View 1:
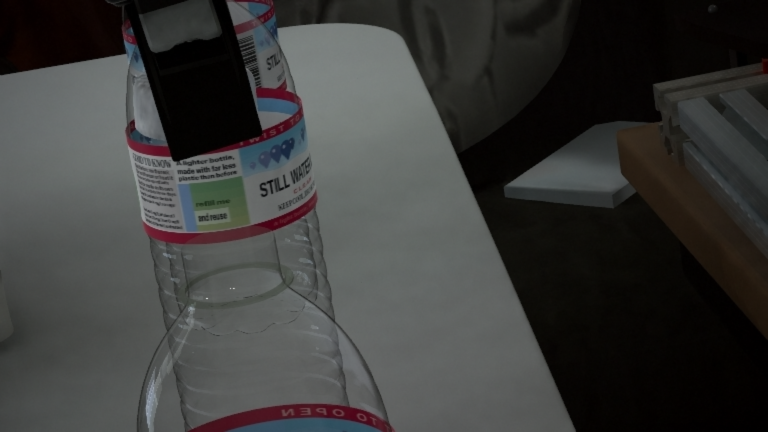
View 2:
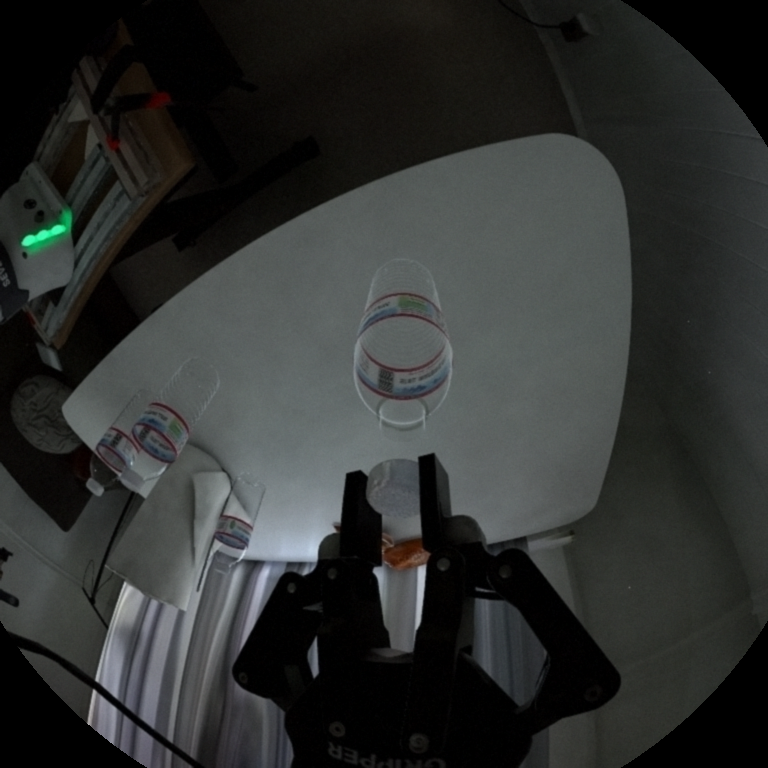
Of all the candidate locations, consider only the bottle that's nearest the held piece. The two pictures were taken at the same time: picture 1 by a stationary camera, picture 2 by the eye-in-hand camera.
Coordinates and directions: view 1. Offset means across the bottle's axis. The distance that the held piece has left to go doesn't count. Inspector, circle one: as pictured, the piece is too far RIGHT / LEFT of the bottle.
Left
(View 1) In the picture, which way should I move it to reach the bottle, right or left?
right
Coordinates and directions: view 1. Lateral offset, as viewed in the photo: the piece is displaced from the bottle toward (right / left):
Left
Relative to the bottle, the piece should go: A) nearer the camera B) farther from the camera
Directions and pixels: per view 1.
A
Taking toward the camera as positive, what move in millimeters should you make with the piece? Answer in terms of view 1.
1 mm
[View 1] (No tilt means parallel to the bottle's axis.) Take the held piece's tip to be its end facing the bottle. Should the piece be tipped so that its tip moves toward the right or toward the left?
Its tip should move toward the right.
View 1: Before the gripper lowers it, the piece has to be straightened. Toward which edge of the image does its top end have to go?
Left
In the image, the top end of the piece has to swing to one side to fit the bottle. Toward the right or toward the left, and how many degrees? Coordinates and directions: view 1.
Toward the left, 6°
